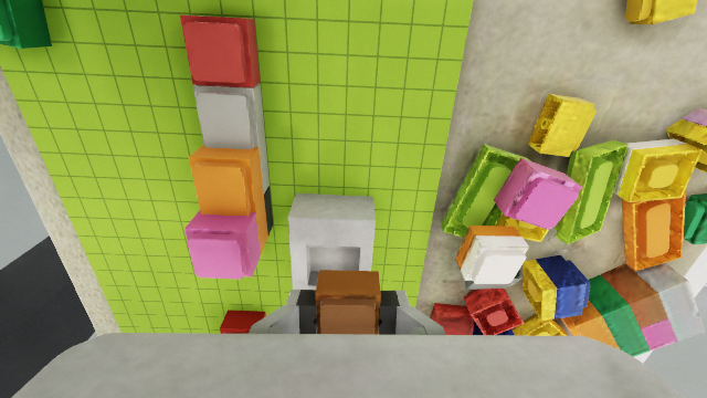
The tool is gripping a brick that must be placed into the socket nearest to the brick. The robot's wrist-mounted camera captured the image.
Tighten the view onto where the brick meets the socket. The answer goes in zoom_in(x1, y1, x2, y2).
zoom_in(260, 160, 440, 340)
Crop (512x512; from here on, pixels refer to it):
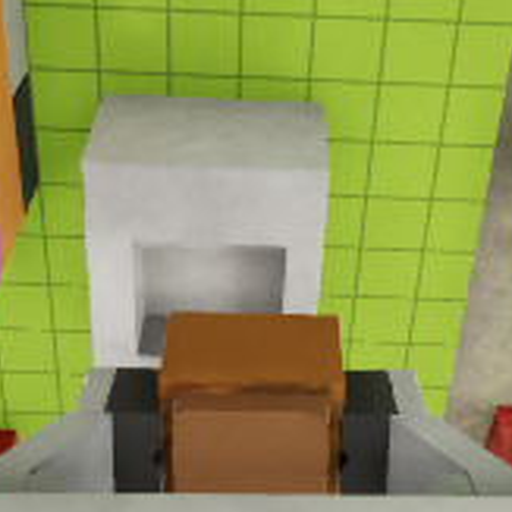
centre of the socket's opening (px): (208, 303)
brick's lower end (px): (253, 379)
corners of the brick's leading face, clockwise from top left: (169, 310), (338, 314), (330, 442), (173, 439)
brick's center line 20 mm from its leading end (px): (250, 457)
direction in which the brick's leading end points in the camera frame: [0.01, -0.41, 0.91]
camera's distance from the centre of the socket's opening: 21.1 cm
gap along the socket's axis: 29 mm
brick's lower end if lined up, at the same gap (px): (199, 401)
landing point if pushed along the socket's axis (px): (255, 282)
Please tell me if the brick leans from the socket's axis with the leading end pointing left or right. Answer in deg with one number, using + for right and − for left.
0
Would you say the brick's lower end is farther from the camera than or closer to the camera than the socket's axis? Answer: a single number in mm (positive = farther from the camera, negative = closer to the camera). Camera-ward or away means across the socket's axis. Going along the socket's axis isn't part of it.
-7
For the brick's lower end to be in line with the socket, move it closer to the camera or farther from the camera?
farther
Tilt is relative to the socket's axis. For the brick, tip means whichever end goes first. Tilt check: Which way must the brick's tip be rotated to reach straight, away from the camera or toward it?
The tip must be rotated 5° toward the camera.
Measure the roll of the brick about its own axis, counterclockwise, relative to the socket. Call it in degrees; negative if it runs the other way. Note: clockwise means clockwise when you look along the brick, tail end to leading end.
1
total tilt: 5°
